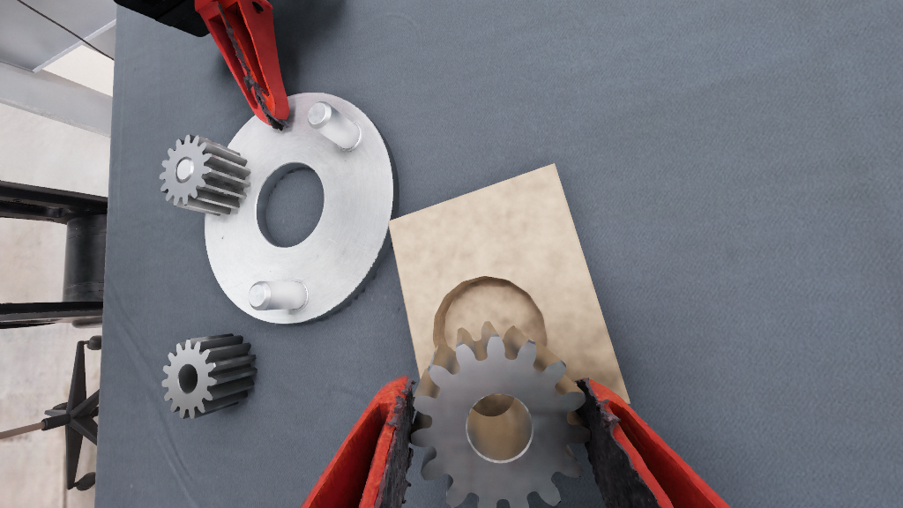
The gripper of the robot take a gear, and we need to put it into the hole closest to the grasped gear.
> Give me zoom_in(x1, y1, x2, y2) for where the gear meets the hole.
zoom_in(330, 128, 710, 508)
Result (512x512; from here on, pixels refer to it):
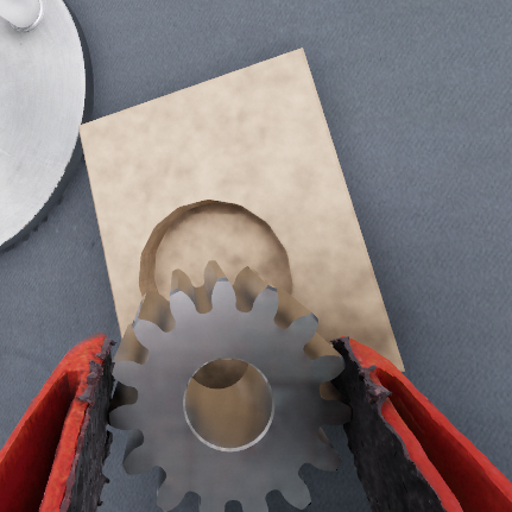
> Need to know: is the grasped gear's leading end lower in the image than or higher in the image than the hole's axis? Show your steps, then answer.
Leading end at (216, 354), hole at (211, 278)
Gap along the axis ≈ 20.2 mm
Pushed straight in, it lands at (231, 333)
Its miss has a component of 54.0 px down in the image
Scale that way ≈ 3.73 px/mm
Offset = 54.0 / 3.73 = 14.5 mm
Answer: lower
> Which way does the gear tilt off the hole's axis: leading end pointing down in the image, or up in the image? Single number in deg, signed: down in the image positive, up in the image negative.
-2
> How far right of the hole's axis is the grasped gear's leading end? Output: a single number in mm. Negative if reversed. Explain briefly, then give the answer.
Leading end at (216, 354), hole at (211, 278)
Gap along the axis ≈ 20.2 mm
Pushed straight in, it lands at (231, 333)
Its miss has a component of 19.9 px right
Scale that way ≈ 3.59 px/mm
Offset = 19.9 / 3.59 = 5.5 mm
Answer: 5.5
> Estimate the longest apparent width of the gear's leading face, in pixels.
191 px
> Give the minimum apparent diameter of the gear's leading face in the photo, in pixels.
183 px
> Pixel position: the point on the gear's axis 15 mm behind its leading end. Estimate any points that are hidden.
(222, 380)
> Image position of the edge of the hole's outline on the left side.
(138, 275)
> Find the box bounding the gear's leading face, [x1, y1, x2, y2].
[125, 260, 310, 450]
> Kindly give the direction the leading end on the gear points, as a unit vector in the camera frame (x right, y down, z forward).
[0.03, 0.08, 1.00]
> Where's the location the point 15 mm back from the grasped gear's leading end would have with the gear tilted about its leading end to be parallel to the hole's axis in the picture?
(200, 375)
